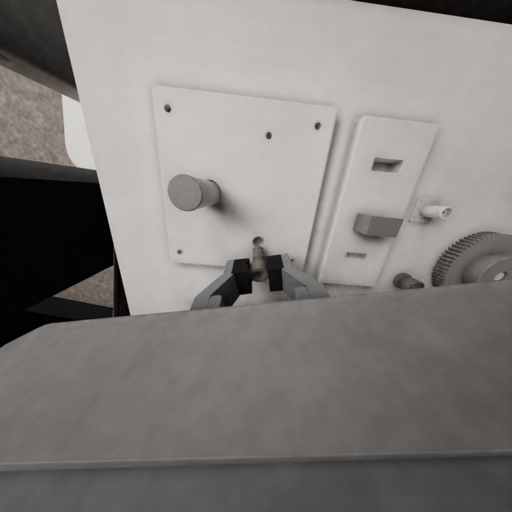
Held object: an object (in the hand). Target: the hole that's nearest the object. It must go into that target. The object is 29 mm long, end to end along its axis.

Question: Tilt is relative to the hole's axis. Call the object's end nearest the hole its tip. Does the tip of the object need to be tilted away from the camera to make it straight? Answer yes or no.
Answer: yes

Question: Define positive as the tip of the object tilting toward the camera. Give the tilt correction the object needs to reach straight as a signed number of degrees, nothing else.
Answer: -16

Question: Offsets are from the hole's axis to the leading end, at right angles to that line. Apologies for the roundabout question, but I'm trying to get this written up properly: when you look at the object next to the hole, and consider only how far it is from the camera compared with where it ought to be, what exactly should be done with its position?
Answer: Move it closer to the camera

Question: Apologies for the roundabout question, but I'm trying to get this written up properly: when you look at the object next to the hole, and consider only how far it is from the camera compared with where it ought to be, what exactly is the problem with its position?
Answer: It's too far from the camera
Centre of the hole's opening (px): (258, 242)
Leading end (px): (258, 249)
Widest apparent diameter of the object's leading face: 11 px
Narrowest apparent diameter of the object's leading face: 9 px
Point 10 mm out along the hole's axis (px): (258, 246)
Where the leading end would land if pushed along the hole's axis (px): (258, 248)
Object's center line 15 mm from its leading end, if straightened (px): (258, 256)
